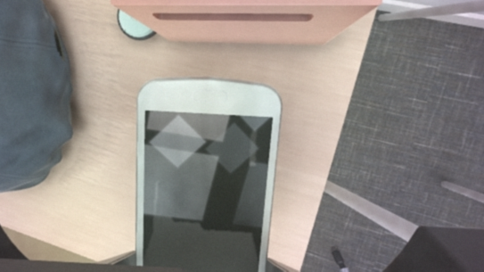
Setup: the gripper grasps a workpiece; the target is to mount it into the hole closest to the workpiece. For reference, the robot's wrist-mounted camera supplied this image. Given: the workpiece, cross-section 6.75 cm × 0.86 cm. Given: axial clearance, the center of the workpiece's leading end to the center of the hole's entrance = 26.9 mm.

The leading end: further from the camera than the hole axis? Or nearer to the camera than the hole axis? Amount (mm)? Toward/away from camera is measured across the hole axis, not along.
further, 0.3 mm
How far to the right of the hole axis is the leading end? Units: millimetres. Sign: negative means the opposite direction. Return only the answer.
-6.7
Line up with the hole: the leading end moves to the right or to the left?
right
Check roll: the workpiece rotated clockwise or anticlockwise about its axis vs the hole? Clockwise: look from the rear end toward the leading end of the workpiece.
clockwise
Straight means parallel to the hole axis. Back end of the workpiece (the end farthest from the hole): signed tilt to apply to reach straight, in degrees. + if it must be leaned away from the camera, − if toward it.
-6°
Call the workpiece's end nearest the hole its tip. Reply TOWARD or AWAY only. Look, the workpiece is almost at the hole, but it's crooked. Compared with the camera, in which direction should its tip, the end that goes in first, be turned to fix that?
AWAY
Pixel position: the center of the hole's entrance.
(229, 17)
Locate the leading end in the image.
(210, 76)
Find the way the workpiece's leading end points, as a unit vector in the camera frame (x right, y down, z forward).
[0.05, -0.98, -0.17]
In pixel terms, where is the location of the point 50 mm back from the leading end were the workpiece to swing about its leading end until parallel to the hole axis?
(204, 182)
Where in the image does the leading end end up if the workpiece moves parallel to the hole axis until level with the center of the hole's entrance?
(214, 16)
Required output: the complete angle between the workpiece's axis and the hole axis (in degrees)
6°
